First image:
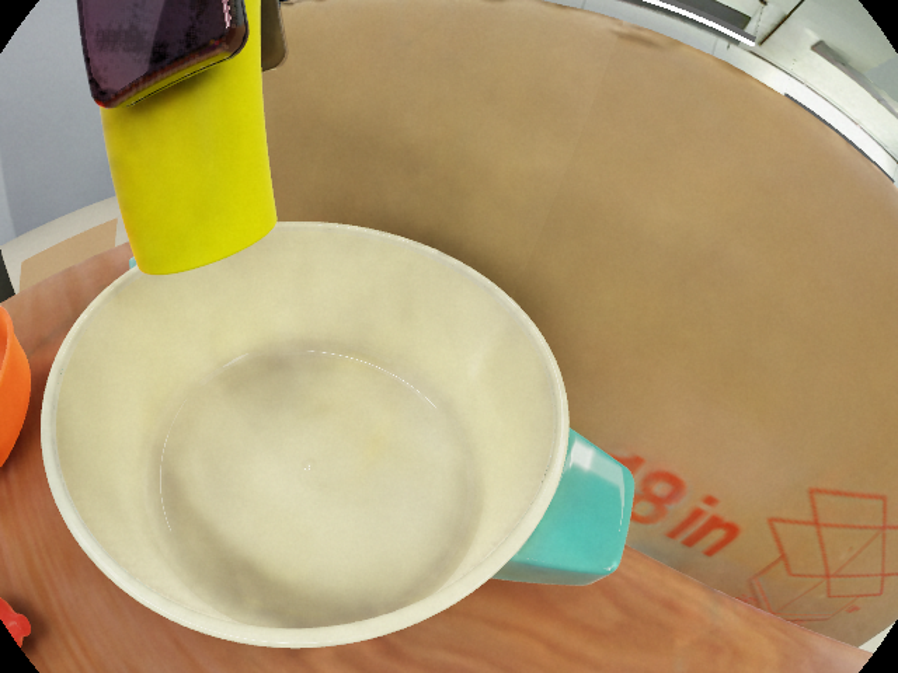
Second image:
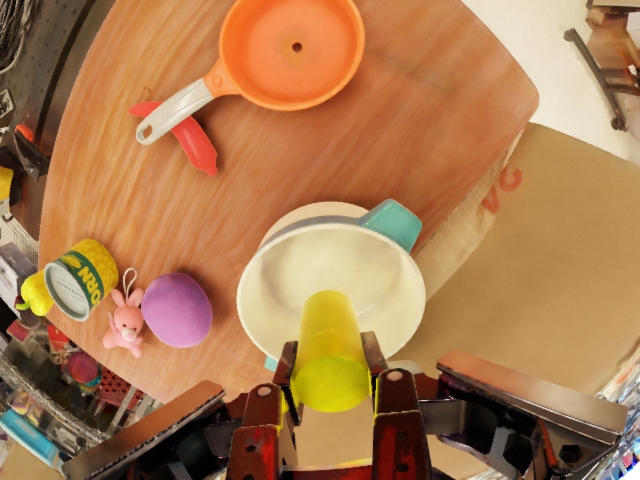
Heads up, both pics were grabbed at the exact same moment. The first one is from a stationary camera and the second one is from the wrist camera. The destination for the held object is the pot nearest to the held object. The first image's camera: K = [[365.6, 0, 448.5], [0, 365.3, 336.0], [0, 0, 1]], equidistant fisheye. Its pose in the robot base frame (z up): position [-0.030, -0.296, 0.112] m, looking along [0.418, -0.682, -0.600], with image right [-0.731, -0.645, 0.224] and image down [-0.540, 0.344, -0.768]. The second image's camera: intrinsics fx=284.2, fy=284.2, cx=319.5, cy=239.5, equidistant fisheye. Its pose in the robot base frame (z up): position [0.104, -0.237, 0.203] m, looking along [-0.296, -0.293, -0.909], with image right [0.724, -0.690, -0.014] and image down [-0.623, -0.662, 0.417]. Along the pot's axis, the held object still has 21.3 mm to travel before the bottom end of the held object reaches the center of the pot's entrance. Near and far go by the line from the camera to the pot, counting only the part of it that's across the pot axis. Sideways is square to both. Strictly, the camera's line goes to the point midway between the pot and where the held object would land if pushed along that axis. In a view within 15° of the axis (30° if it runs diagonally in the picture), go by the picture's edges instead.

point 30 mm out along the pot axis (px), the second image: (332, 348)
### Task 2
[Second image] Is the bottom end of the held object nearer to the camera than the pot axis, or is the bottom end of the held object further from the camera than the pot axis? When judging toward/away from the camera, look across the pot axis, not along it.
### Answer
nearer
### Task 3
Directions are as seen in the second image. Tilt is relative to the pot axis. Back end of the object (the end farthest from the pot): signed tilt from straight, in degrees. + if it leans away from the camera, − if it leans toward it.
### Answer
-11°
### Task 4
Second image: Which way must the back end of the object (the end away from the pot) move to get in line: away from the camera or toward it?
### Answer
Away from the camera
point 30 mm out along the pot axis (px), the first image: (298, 196)
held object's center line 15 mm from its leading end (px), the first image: (189, 163)
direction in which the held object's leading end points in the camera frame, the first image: [-0.04, 0.79, 0.62]
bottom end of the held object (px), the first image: (206, 238)
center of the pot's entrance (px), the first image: (297, 328)
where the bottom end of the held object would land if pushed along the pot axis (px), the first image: (218, 326)
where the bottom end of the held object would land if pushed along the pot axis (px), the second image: (327, 291)
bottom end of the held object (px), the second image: (328, 314)
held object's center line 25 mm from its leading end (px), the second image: (329, 339)
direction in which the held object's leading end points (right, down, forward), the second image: [0.00, -0.24, 0.97]
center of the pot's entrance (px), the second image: (331, 314)
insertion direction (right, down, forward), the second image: [0.01, -0.42, 0.91]
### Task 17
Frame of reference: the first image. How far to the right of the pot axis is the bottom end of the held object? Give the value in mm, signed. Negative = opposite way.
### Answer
-18
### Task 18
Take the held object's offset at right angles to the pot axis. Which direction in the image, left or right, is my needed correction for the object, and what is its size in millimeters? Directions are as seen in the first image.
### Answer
Right, 18 mm
